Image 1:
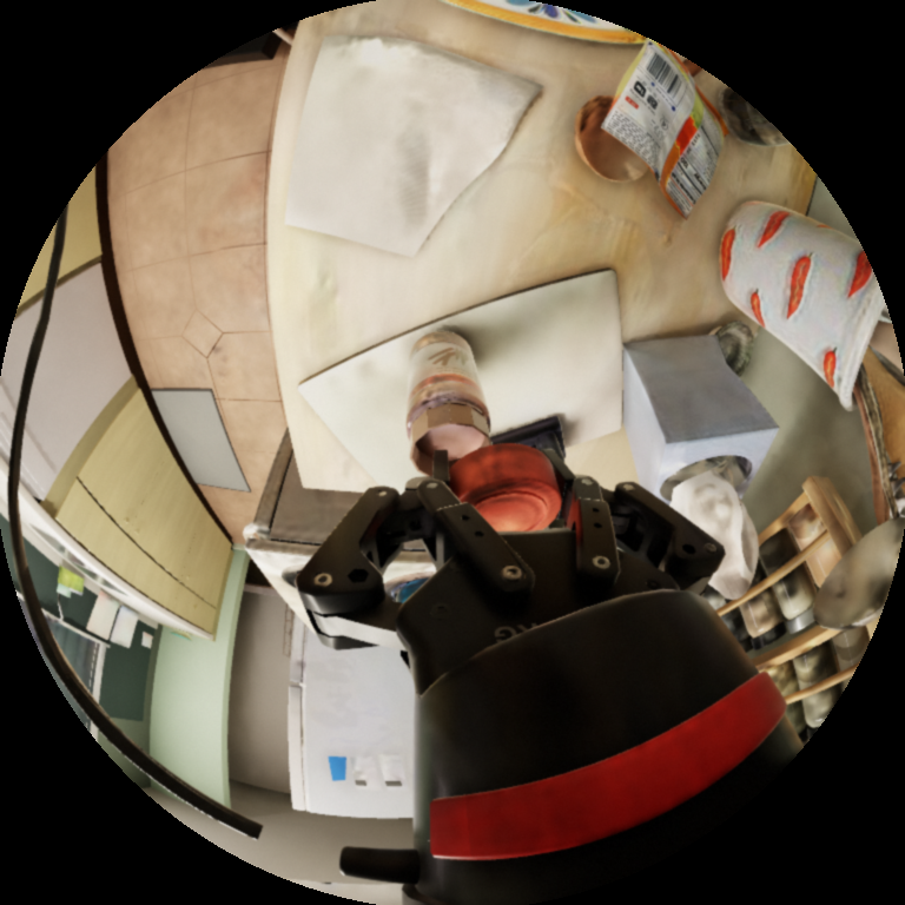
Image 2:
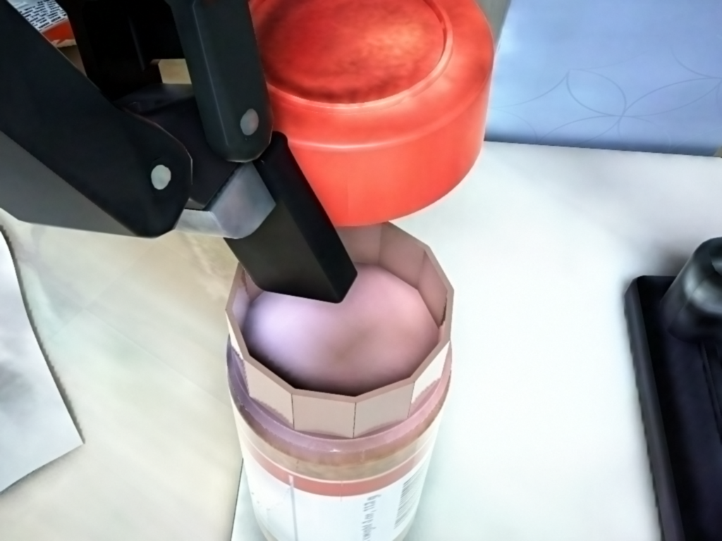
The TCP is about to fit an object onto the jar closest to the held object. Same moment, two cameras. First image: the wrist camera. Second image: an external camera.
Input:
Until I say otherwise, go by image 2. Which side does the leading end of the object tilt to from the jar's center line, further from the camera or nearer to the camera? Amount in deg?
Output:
further, 1°
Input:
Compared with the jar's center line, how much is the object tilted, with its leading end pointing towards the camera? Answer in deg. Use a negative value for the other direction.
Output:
-1
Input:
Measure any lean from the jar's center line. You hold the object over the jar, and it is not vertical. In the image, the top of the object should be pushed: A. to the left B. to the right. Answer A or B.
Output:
B
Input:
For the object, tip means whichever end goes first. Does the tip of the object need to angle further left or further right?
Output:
Further left
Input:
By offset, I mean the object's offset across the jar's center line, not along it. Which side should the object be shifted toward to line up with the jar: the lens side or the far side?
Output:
the lens side
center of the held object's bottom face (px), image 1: (499, 483)
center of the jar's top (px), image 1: (451, 454)
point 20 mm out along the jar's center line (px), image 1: (454, 481)
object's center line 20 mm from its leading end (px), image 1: (505, 517)
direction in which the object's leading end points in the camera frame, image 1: [-0.05, -0.70, 0.71]
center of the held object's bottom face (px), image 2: (345, 117)
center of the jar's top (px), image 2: (341, 299)
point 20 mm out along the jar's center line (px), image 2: (343, 242)
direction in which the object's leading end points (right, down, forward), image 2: [0.00, 0.57, 0.82]
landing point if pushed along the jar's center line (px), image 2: (342, 216)
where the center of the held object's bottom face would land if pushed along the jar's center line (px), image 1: (489, 440)
